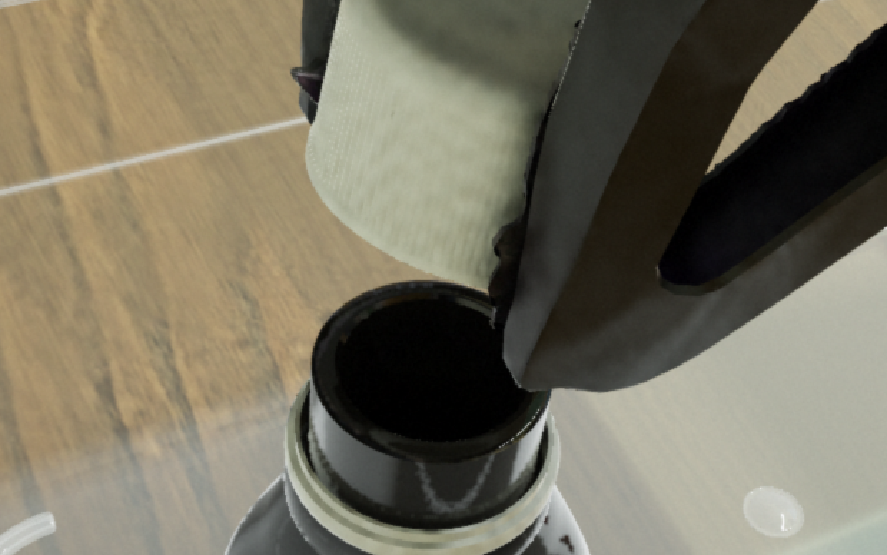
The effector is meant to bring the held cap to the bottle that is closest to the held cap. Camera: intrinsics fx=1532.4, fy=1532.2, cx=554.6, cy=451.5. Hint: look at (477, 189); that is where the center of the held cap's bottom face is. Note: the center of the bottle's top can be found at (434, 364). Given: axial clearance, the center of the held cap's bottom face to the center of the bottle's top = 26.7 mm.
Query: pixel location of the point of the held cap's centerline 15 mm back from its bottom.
(523, 32)
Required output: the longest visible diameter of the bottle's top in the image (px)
243 px
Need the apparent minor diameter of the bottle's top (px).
182 px
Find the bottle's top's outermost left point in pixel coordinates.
(311, 346)
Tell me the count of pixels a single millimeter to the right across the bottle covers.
10.0
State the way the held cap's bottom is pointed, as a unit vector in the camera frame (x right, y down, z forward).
[-0.27, 0.73, 0.63]
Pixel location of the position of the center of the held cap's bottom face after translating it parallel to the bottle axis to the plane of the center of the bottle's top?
(448, 388)
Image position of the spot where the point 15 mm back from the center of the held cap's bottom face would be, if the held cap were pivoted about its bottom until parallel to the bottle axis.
(498, 47)
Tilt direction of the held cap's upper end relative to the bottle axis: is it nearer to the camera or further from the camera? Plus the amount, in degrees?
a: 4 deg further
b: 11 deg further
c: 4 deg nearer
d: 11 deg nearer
b
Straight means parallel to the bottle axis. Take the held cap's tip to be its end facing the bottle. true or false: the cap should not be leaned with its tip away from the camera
false
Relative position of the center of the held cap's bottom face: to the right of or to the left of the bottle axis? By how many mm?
right, 2 mm
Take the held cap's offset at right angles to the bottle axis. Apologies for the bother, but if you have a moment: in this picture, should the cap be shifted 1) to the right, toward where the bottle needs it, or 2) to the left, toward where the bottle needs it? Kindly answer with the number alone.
2
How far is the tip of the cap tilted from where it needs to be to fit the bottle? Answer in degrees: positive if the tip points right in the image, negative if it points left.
-7°
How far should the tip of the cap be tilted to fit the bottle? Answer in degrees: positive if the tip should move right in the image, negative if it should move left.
+7°
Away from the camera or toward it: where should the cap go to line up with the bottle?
Away from it
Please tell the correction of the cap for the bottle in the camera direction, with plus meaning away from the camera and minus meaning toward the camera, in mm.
+3 mm
